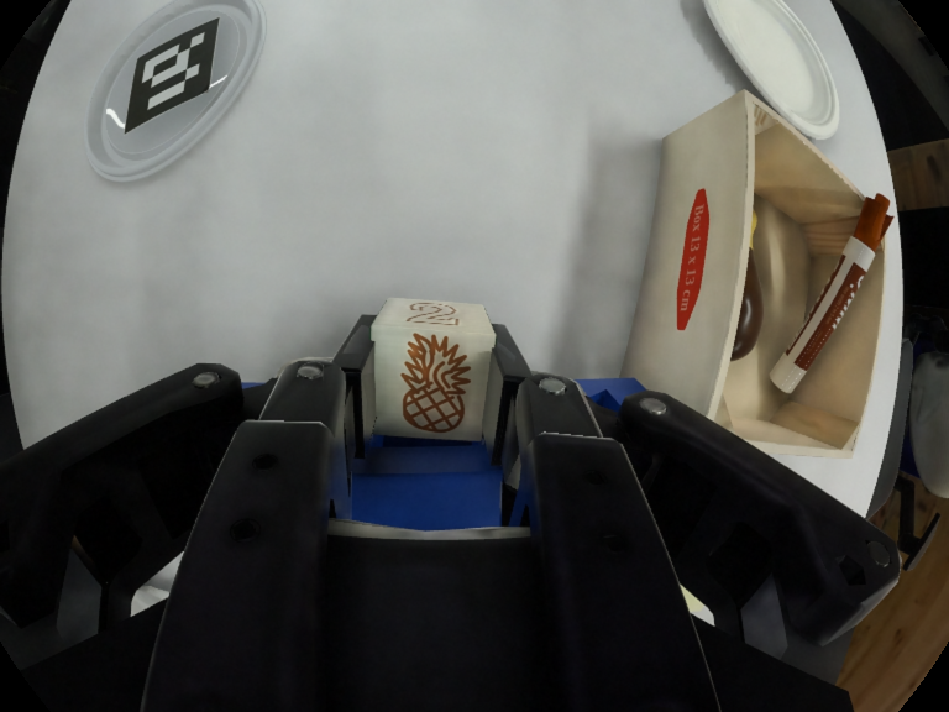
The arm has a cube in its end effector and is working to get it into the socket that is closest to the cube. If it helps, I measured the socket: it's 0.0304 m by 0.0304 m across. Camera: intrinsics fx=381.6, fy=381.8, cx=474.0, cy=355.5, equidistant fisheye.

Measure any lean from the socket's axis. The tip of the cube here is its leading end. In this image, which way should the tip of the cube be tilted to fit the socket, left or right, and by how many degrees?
Right, 4 degrees
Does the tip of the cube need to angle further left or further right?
Further right
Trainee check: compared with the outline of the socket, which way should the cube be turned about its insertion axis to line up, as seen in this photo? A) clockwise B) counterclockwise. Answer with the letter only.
B
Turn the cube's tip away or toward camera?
away
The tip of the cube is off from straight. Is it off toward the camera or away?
toward
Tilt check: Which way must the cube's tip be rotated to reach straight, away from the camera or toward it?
The tip must be rotated 2° away from the camera.
